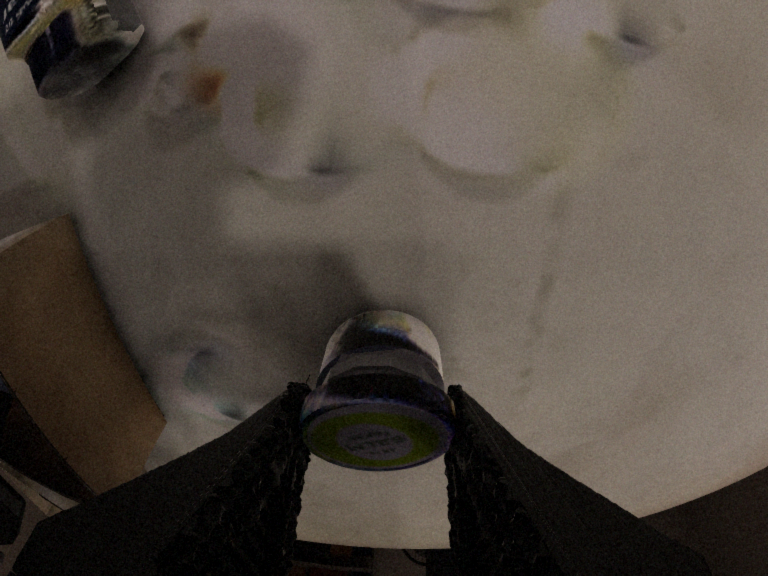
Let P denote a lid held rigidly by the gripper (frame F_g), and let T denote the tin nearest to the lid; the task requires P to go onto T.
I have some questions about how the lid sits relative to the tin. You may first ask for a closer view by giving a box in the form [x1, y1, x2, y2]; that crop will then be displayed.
[280, 310, 520, 550]
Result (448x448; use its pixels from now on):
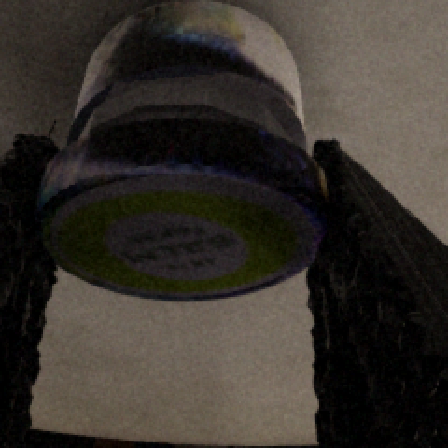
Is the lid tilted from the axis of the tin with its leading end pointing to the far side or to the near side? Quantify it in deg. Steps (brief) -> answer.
If it were straight, the lid would be seen about 51° from end-on
It's seen about 59° from end-on
Its back end leans 59 - 51 = 8° to the far side, so its leading end points to the near side
Final answer: 8 degrees to the near side
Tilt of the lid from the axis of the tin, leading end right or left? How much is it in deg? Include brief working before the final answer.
Leading end at (181, 205)
10 mm back along its center line: (178, 268)
If it were straight, that would be at (176, 262)
The difference has a component of 1.9 px right
At about 7.63 px/mm, that's 1.9 / 7.63 = 0.2 mm
Its back end leans asin(0.2 / 10) = 1° that way, so its leading end points left
Final answer: 1 degree left
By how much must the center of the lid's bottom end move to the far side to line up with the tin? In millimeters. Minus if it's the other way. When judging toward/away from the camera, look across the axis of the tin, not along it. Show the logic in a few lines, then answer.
Leading end at (181, 205), tin at (183, 186)
Gap along the axis ≈ 8.7 mm
Pushed straight on, it lands at (184, 161)
Its miss has a component of 25.1 px to the near side
Scale that way ≈ 4.3 px/mm
Offset = 25.1 / 4.3 = 5.8 mm
Final answer: 5.8
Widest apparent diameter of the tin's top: 223 px
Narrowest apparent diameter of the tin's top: 145 px
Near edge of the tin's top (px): (189, 102)
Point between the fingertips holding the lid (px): (183, 175)
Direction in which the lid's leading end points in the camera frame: [0.02, -0.62, 0.79]
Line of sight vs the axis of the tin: 49 degrees
